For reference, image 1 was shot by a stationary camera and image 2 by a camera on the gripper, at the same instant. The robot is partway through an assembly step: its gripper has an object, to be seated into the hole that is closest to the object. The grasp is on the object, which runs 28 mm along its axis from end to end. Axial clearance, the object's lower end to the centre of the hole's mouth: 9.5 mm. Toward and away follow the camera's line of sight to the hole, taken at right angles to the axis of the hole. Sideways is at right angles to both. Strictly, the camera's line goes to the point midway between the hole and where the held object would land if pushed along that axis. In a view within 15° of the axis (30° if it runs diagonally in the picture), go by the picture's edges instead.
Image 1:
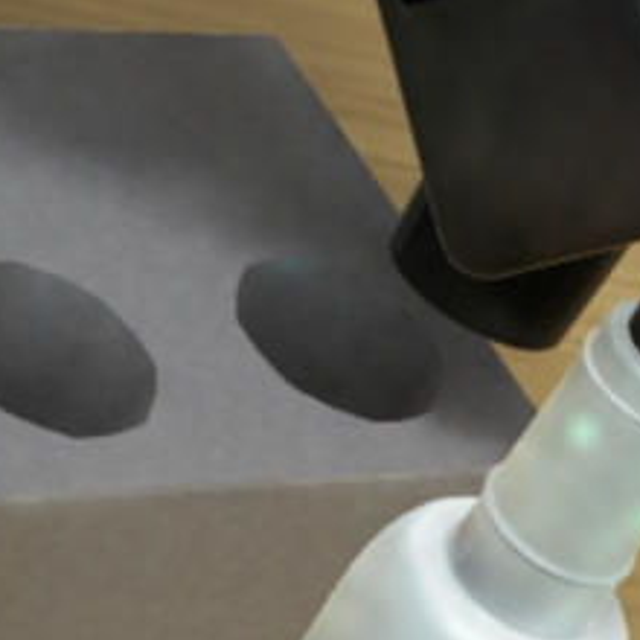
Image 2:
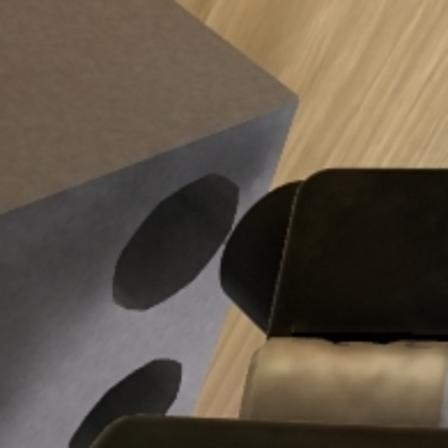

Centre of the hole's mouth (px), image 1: (341, 337)
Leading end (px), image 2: (275, 241)
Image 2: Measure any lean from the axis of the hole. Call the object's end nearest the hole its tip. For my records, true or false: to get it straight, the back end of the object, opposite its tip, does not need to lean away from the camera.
False
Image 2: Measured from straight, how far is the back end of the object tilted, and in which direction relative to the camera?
10°, toward the camera
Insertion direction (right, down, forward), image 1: [-0.44, 0.73, 0.51]
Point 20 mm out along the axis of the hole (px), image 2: (302, 351)
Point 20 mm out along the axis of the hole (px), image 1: (453, 157)
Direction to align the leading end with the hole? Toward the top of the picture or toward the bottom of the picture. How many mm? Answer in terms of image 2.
Down, 7 mm
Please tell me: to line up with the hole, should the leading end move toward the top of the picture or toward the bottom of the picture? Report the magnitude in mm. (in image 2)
Down, 7 mm
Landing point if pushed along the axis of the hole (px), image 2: (217, 193)
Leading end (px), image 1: (473, 291)
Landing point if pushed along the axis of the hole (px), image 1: (420, 374)
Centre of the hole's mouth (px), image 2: (177, 243)
